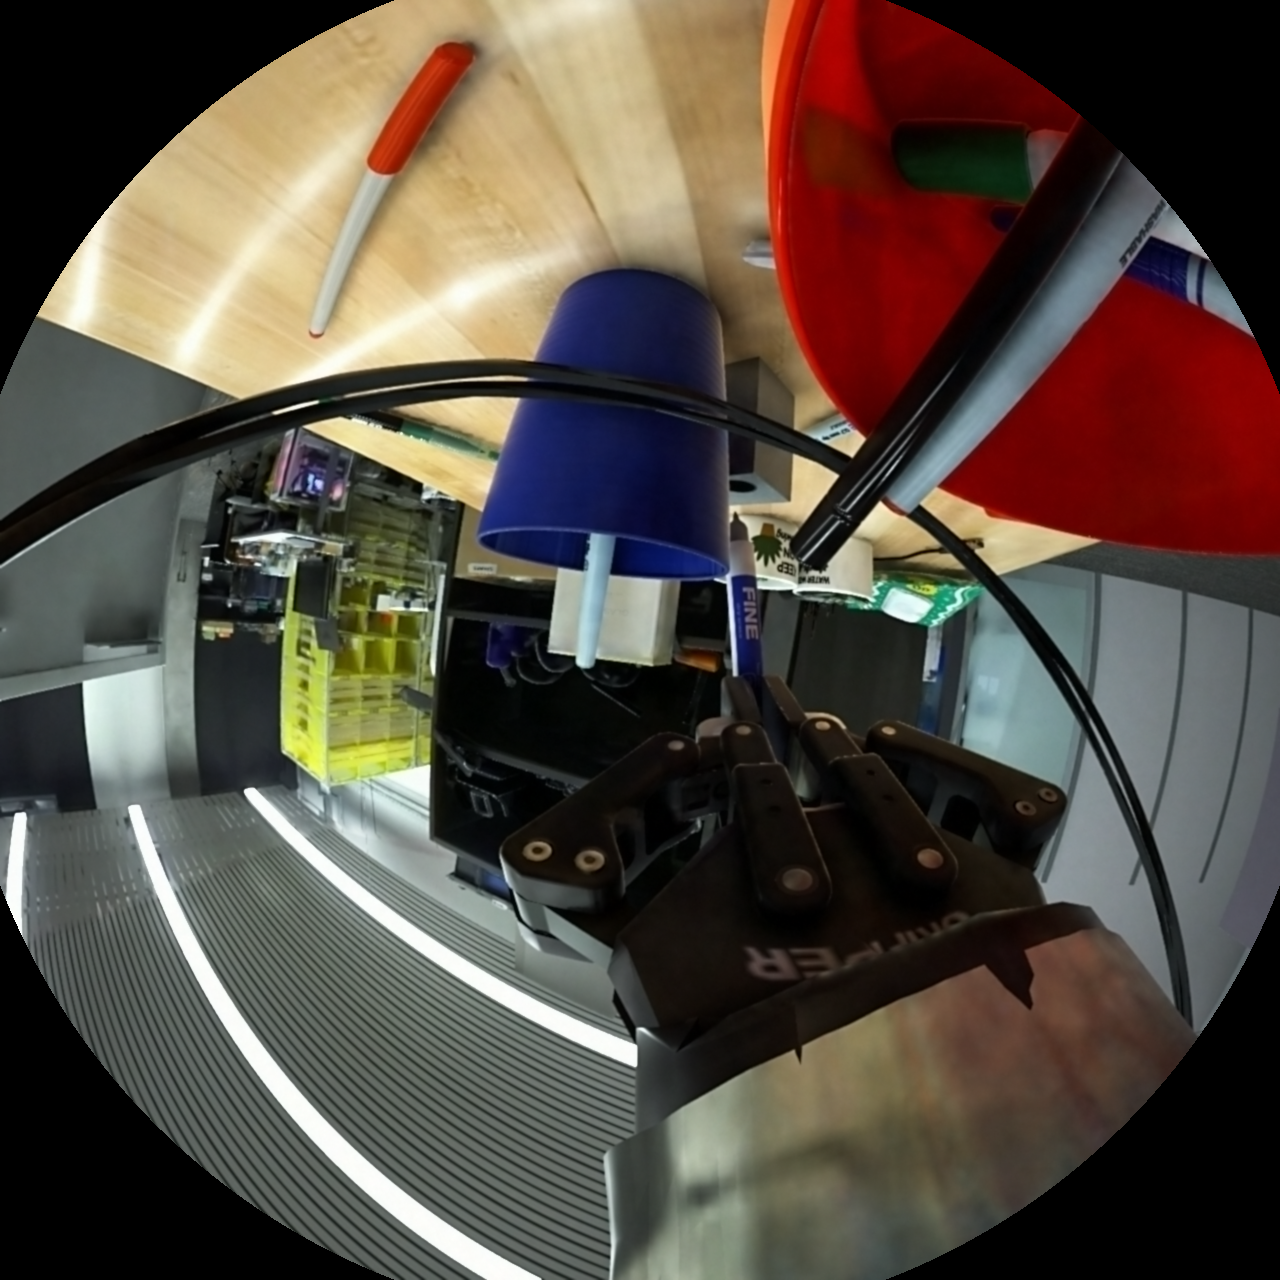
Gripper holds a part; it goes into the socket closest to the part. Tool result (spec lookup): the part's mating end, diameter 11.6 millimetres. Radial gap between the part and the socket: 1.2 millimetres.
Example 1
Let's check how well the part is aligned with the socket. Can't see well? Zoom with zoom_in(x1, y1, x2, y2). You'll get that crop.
zoom_in(630, 430, 820, 620)
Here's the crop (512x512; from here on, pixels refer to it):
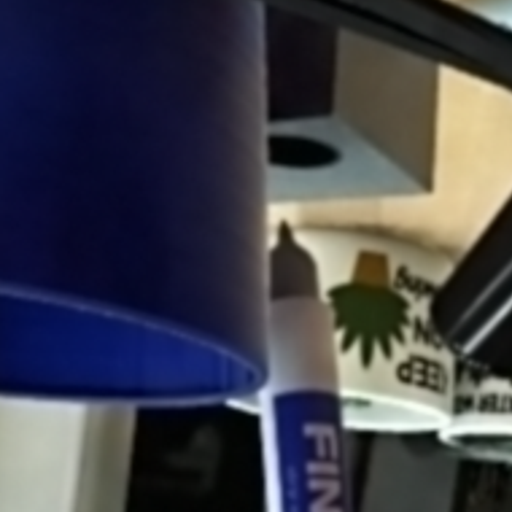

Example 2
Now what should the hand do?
Tilt the part's back end 9.7° left and 10.7° away from the camera, pivoting on its leading end. Move the part 1.1 mm away from the camera. Then push it straight in.
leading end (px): [283, 220]
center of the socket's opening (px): [290, 152]
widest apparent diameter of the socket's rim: 93 px
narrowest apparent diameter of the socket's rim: 30 px
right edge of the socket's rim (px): [337, 157]
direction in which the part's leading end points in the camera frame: [-0.02, -0.98, 0.20]
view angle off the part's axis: 63.5°
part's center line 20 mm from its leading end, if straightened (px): [271, 351]
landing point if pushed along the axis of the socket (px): [289, 149]
